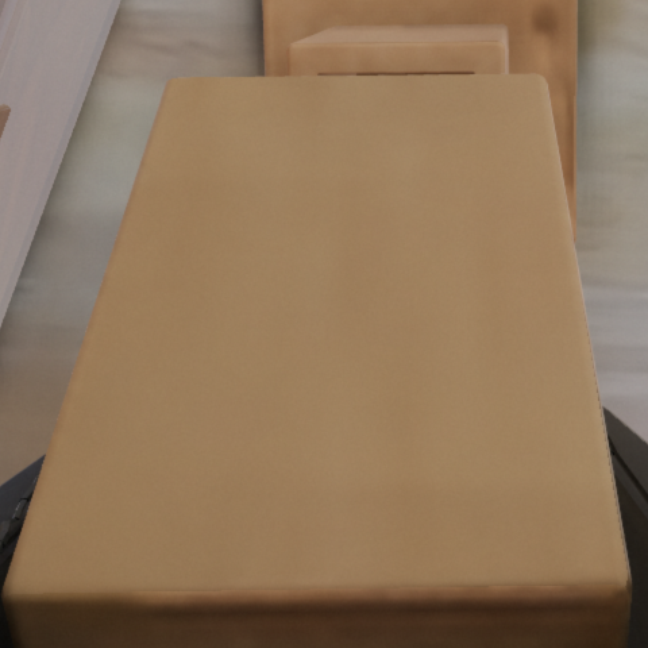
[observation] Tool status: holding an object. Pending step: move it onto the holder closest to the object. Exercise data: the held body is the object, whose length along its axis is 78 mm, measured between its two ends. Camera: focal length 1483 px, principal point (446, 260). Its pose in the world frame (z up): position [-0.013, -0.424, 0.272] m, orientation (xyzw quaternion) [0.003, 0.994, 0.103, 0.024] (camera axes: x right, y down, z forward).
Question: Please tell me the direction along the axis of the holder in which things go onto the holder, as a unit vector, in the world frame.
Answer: [0.00, 0.00, -1.00]
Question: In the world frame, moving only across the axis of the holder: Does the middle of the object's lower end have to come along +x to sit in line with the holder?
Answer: no
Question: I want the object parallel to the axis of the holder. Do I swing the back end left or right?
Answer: left
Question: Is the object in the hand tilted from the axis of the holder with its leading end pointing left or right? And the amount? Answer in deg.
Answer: 4 degrees left
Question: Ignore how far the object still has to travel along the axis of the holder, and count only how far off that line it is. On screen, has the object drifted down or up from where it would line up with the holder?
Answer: Down
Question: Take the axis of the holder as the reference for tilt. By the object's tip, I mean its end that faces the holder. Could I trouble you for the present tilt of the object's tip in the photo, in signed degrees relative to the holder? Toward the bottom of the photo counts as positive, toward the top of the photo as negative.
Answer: -21°
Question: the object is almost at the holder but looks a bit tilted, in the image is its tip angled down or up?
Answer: its tip is angled up.
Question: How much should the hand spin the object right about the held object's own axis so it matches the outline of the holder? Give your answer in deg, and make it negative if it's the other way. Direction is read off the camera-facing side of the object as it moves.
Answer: 0
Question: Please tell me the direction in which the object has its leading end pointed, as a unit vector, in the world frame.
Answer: [0.06, -0.36, -0.93]
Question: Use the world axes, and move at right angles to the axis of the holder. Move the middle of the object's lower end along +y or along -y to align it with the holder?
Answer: -y
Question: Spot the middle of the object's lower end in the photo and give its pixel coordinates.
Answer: (363, 237)
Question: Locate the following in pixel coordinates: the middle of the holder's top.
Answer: (397, 149)
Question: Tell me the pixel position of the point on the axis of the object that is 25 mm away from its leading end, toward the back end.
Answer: (357, 364)
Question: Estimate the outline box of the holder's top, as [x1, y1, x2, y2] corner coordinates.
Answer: [284, 39, 507, 255]
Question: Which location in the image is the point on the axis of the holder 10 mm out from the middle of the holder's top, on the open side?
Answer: (391, 159)
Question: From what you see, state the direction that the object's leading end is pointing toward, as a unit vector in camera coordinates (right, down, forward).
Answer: [-0.02, -0.54, 0.84]
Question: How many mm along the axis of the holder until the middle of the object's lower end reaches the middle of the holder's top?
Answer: Unclear when looking along the axis: roughly 38 to 61 mm. A look from the side would help.
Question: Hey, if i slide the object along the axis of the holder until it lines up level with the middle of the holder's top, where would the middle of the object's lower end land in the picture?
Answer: (392, 183)
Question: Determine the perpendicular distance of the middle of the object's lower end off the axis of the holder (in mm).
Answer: 5.0
